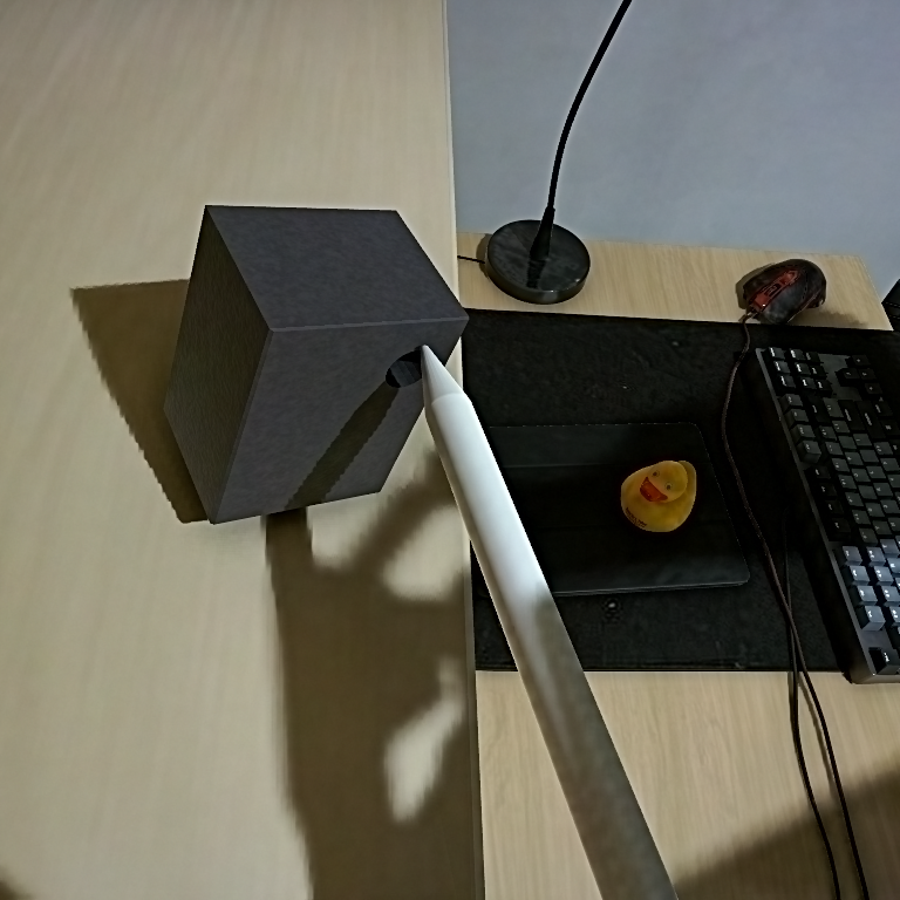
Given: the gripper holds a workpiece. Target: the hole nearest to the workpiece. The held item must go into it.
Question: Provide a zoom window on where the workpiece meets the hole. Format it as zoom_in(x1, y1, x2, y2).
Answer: zoom_in(340, 270, 530, 460)
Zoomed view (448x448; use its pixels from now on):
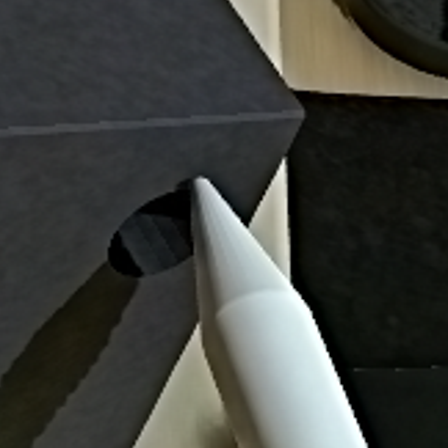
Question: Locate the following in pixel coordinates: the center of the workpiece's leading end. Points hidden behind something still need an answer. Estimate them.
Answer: [197, 182]
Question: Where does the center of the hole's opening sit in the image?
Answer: [164, 233]
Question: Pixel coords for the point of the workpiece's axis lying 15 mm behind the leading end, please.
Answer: [249, 311]
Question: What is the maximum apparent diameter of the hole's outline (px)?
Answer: 124 px
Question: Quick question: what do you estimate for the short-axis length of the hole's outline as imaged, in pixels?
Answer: 69 px
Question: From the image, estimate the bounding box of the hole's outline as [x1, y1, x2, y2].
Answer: [108, 189, 220, 276]
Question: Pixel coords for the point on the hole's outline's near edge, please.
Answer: [145, 204]
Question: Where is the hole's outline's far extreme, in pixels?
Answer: [183, 262]
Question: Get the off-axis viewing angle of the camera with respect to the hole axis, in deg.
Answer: 56.2 deg
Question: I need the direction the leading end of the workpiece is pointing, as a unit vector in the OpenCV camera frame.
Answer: [-0.29, -0.75, 0.59]
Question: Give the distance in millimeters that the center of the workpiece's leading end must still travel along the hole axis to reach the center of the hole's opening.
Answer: 1 mm
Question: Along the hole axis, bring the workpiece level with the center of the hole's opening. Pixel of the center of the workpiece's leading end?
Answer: [192, 173]
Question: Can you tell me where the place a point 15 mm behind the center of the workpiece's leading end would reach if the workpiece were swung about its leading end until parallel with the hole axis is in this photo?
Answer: [281, 313]
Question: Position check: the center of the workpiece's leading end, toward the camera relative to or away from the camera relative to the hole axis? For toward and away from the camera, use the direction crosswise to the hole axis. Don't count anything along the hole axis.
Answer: Toward
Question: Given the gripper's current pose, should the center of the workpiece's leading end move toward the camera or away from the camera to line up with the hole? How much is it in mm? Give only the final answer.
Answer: Away, 5 mm
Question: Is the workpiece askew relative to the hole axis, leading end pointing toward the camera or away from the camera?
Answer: Away
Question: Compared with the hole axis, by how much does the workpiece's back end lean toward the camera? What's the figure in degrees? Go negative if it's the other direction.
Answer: 9.2
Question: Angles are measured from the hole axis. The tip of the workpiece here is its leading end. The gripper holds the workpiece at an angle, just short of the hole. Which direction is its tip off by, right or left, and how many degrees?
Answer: Right, 8.2 degrees
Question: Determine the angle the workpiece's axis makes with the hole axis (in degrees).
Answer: 12.3 deg
